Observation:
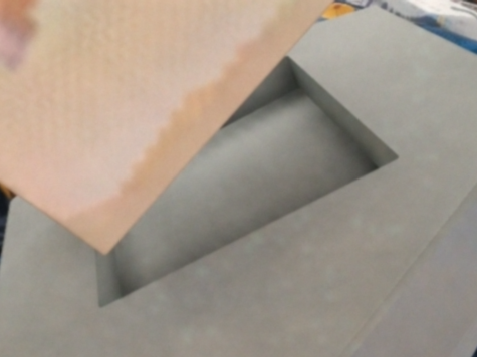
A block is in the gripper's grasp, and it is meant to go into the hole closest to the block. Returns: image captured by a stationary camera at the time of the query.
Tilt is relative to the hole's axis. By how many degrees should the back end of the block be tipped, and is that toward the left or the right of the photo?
17.5°, toward the right.
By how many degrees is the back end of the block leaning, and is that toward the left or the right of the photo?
17.5°, toward the left.
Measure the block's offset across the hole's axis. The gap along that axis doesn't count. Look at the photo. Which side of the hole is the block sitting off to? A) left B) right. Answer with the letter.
B
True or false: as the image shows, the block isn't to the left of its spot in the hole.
True
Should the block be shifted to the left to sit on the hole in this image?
Yes
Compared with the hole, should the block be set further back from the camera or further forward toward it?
Further forward
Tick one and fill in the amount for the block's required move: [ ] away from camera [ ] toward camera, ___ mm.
Toward camera, 1 mm
